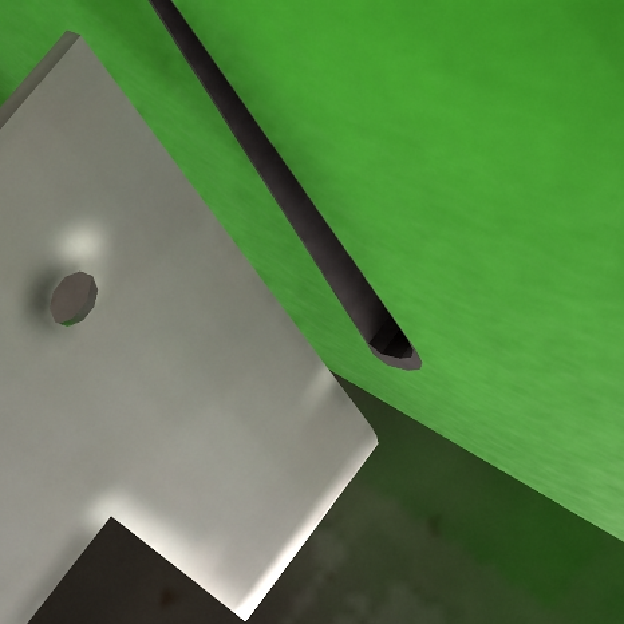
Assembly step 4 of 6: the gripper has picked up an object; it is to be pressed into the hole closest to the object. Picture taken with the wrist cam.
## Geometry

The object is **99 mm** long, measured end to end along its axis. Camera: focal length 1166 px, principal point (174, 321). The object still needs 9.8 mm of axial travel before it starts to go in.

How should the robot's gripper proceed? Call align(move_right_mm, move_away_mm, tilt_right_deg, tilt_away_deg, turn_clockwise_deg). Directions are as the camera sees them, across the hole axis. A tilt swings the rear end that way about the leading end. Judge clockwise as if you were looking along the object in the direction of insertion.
align(-1.8, 11.6, 1, 1, 0)
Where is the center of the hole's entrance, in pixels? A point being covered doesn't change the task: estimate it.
(308, 211)
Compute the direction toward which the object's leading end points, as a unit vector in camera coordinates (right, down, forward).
[0.62, -0.77, 0.16]
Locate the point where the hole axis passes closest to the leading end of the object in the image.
(232, 310)
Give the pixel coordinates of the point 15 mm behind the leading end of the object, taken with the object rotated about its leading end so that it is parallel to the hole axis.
(132, 482)
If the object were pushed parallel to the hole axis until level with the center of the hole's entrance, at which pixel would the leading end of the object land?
(358, 187)
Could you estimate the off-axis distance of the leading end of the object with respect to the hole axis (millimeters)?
11.8
